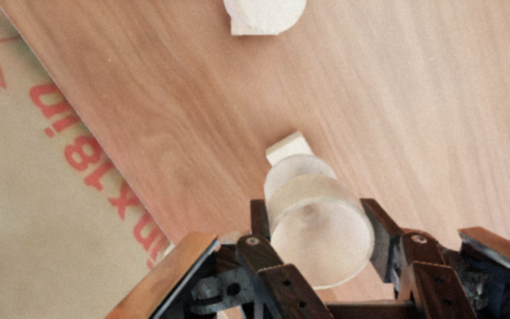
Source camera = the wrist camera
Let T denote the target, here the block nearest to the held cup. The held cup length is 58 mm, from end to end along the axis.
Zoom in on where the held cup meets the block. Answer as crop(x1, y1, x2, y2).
crop(190, 80, 410, 300)
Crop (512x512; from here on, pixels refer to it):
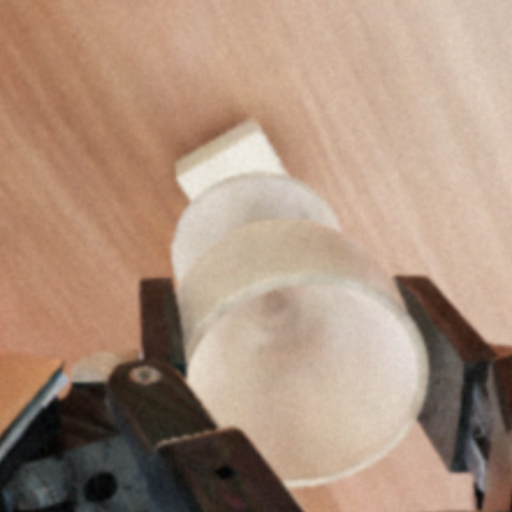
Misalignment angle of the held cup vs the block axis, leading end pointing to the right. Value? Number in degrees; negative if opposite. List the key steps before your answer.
Leading end at [255, 247]
50 mm back along its center line: [294, 364]
If it were straight, that would be at [287, 364]
The difference has a component of 6.6 px to the right
At about 5.3 px/mm, that's 6.6 / 5.3 = 1.2 mm
Its tail end leans asin(1.2 / 50) = 1° that way, so its leading end points to the left
Answer: -1
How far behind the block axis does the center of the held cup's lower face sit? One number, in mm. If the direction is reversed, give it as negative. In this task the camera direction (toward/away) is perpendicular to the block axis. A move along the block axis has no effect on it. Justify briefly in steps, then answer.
Leading end at [255, 247], block at [240, 193]
Gap along the axis ≈ 46.5 mm
Pushed straight on, it lands at [236, 179]
Its miss has a component of 14.1 px toward the viewer
Scale that way ≈ 3.05 px/mm
Offset = 14.1 / 3.05 = 4.6 mm
Answer: -4.6
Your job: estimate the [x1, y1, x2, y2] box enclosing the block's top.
[174, 129, 305, 252]
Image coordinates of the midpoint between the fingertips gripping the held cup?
[277, 315]
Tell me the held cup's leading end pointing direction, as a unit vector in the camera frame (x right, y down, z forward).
[-0.03, -0.37, 0.93]
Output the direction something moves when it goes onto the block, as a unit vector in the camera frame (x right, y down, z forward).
[0.00, -0.37, 0.93]
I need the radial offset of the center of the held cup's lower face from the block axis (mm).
4.6 mm
